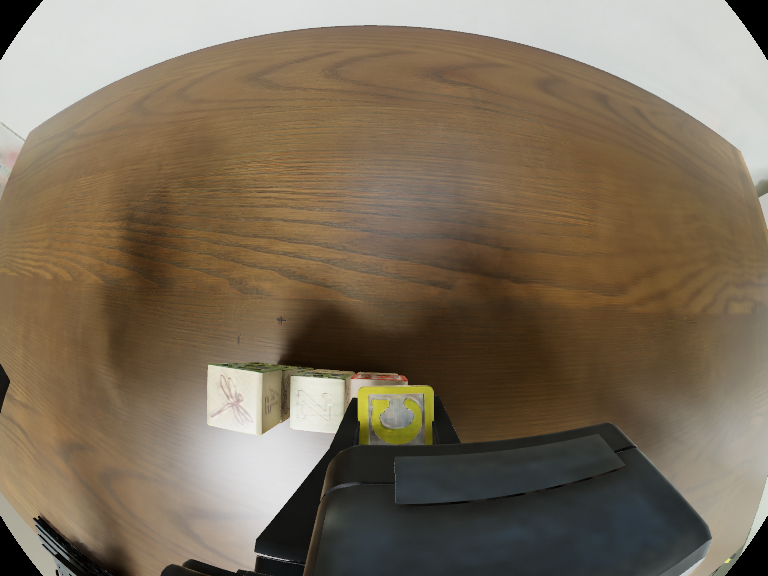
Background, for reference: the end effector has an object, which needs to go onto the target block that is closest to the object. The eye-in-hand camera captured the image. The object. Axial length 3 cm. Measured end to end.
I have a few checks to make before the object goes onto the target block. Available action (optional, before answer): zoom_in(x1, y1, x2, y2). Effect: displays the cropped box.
zoom_in(290, 340, 460, 510)
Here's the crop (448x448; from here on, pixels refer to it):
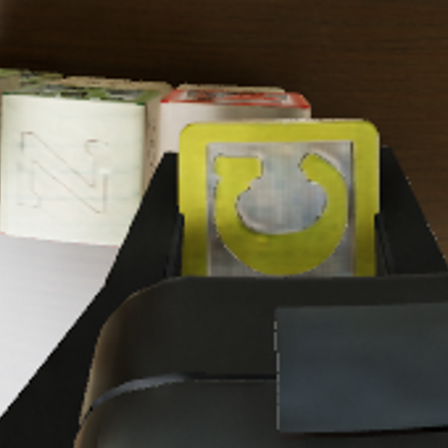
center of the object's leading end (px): [272, 199]
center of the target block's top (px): [232, 178]
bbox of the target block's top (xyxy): [156, 99, 309, 253]
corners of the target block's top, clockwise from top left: [160, 99], [309, 105], [303, 253], [156, 247]
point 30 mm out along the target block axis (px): [228, 213]
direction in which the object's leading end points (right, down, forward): [-0.01, 0.30, 0.95]
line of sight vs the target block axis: 11 degrees
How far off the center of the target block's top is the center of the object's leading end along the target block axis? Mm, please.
Unclear from nearly end-on: roughly 4 to 21 mm. A side view would settle it.
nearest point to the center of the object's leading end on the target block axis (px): [231, 188]
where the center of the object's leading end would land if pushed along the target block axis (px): [271, 188]
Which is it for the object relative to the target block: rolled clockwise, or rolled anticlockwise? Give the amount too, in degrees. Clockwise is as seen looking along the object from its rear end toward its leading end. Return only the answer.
3 degrees anticlockwise
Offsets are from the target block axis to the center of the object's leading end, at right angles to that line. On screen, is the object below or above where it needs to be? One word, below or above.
below
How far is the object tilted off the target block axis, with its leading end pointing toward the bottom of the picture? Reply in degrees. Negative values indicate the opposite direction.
6
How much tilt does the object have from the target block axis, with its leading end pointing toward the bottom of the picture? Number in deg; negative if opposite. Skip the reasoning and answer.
6
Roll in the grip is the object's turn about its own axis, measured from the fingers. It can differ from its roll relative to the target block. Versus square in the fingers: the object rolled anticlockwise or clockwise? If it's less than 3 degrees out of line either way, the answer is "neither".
neither
